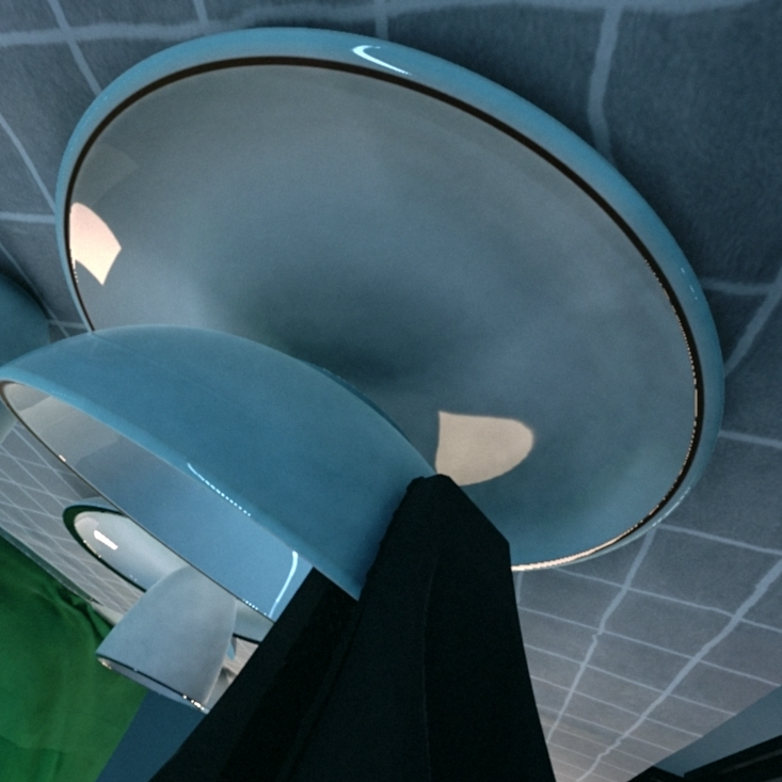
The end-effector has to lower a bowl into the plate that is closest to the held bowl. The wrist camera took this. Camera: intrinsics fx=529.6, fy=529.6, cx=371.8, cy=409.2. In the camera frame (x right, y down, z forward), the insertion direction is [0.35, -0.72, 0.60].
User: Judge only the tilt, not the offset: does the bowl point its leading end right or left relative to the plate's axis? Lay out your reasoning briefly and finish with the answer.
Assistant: Leading end at (332, 429)
30 mm back along its center line: (266, 518)
If it were straight, that would be at (283, 521)
The difference has a component of 16.2 px left
At about 4.09 px/mm, that's 16.2 / 4.09 = 4.0 mm
Its rear end leans asin(4.0 / 30) = 8° that way, so its leading end points right
=> Right
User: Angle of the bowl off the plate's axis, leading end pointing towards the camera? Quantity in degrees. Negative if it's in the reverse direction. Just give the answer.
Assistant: 9
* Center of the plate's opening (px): (345, 406)
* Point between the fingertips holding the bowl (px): (427, 522)
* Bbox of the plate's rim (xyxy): [73, 73, 690, 563]
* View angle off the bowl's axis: 66°
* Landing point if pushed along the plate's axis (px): (345, 405)
